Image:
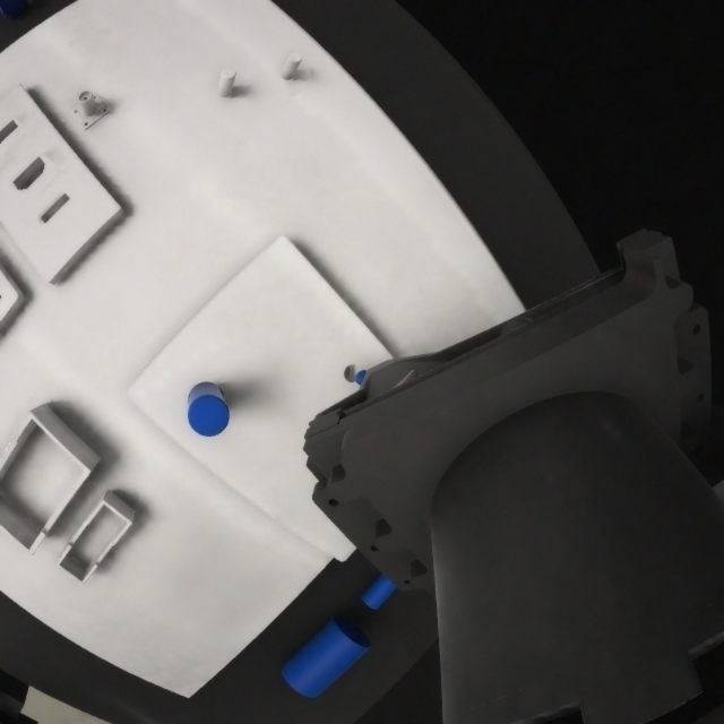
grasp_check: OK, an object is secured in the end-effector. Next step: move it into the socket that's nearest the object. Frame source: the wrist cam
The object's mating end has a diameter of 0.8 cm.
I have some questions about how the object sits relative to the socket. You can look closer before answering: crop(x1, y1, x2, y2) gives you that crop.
crop(310, 310, 430, 430)
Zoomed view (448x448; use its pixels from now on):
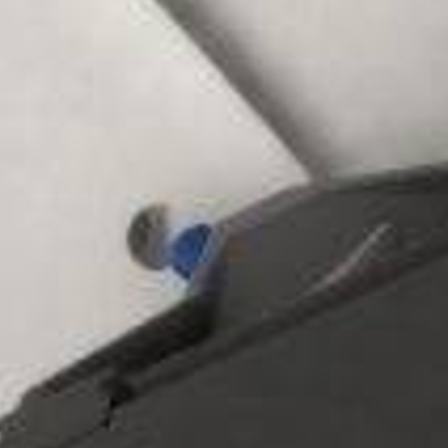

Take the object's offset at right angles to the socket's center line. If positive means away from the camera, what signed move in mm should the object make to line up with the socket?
-4 mm

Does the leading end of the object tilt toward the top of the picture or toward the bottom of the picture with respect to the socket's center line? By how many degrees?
Hard to tell from this view: probably between 21 degrees up and 20 degrees down. I'd look again from closer, or from another side.

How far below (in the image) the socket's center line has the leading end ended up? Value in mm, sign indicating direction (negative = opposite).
1

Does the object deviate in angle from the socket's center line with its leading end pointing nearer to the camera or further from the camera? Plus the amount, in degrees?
Hard to tell from this view: probably between 29 degrees nearer and 12 degrees further. I'd look again from closer, or from another side.
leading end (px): [196, 252]
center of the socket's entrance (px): [159, 237]
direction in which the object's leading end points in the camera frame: [-0.44, -0.16, 0.88]
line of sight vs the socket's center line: 24 degrees
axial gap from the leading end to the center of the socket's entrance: 4 mm
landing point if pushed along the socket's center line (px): [183, 249]
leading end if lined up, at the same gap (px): [172, 240]
